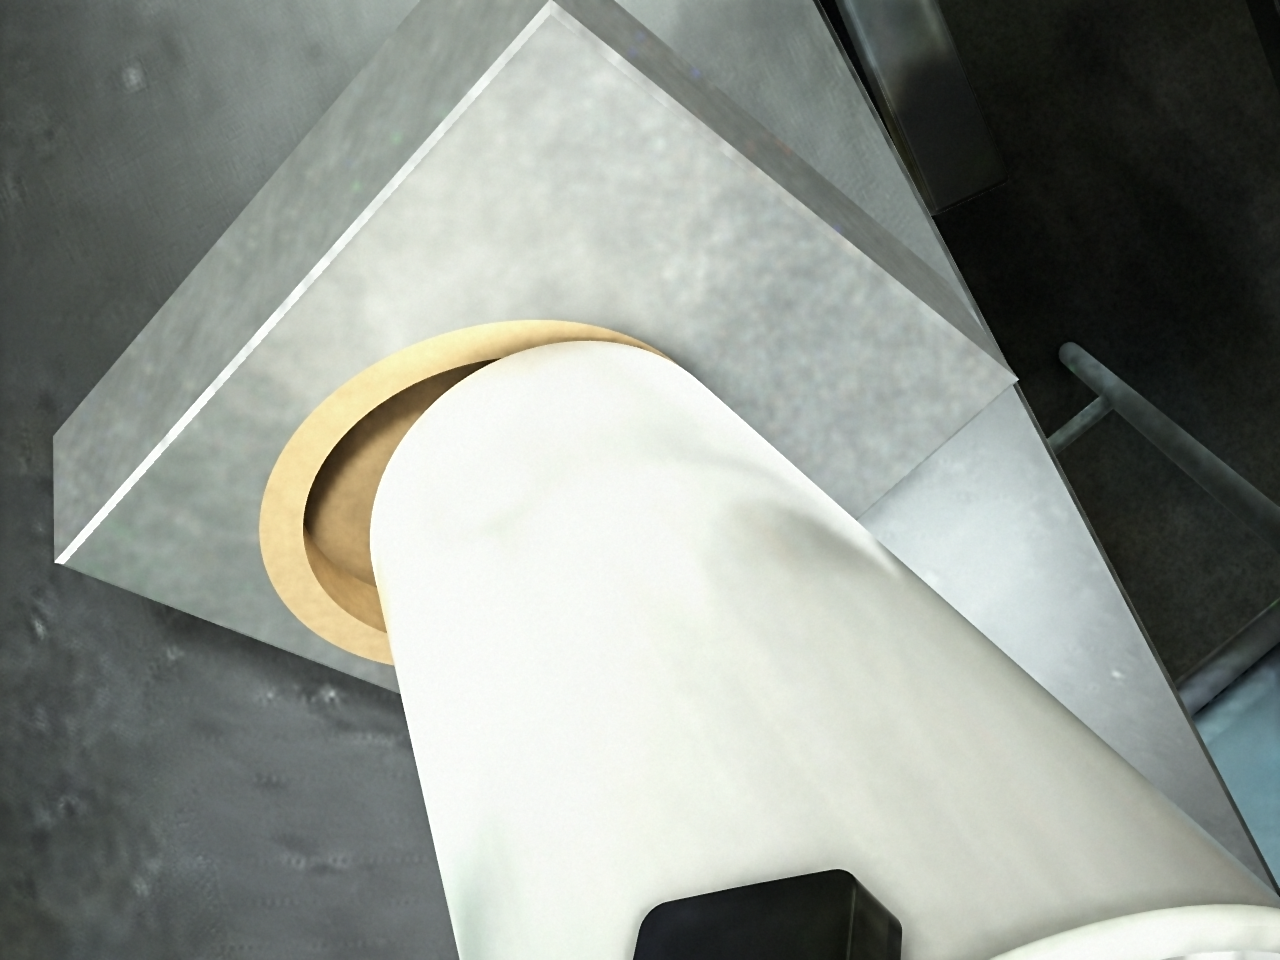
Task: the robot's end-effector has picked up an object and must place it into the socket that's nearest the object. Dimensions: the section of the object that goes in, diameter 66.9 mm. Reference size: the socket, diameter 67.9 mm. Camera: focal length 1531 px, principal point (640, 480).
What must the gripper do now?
Tilt the object's rear end 6° left and 11° away from the camera, pivoting on its leading end. Shift the object 9.5 mm left and 2.7 mm away from the camera. Then push it straight in.
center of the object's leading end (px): (557, 510)
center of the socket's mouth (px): (500, 511)
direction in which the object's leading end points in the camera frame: [-0.34, -0.48, 0.81]
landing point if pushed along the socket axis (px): (548, 484)
